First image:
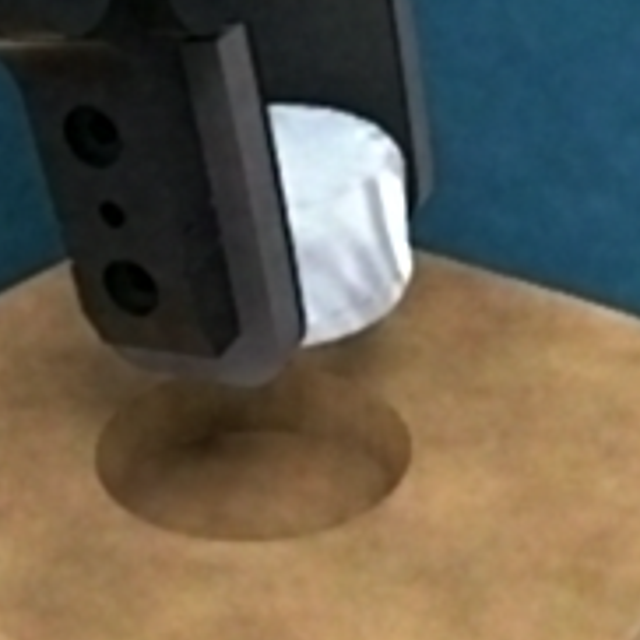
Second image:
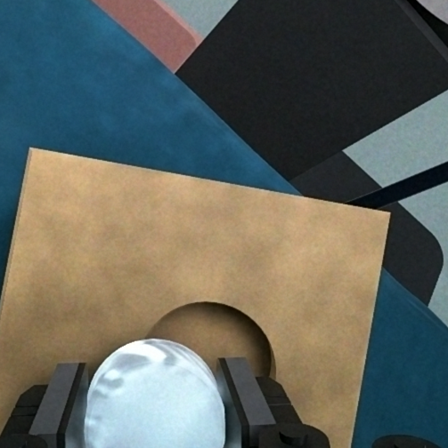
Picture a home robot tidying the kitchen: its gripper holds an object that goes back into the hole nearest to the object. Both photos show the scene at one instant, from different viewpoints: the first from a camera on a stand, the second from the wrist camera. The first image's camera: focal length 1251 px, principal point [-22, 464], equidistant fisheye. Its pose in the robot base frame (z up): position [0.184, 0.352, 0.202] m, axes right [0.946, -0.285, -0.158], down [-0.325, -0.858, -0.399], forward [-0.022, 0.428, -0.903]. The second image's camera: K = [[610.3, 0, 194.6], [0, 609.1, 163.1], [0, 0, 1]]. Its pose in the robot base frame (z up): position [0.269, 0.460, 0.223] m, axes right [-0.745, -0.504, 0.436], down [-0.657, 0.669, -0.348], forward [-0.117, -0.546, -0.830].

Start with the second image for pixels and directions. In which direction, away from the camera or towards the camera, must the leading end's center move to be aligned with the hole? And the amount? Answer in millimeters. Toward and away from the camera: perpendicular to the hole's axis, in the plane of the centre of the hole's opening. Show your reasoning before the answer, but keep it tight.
The second image: leading end at [153, 404], hole at [206, 371]
The first image: leading end at [274, 279], hole at [252, 444]
Let g be the gap along the axis, d the offset away from the second image's camera, and s the offset to the right in the second image
s ≈ -12.9 mm
In the second image it looks 6.8 mm out along the axis: 0.29 g + 0.95 d + 0.12 s = 6.8
In the first image it looks 19.5 mm out along the axis: 0.84 g + 0.31 d - 0.45 s = 19.5
Solving: g = 14.7 mm, d = 4.3 mm
So: Towards, 4.3 mm

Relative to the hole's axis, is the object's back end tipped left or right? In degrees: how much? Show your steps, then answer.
Leading end at [153, 404]
10 mm back along its center line: [153, 419]
If it were straight, that would be at [150, 420]
The difference has a component of 2.8 px right
At about 4.39 px/mm, that's 2.8 / 4.39 = 0.6 mm
Its back end leans asin(0.6 / 10) = 3° that way, so its leading end points left
So: Right, 3 deg
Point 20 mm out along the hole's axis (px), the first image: [244, 289]
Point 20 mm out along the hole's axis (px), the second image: [207, 397]
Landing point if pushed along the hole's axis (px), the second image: [157, 384]
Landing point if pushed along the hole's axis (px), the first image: [278, 385]

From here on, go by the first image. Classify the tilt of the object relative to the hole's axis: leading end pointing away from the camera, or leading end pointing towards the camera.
Away
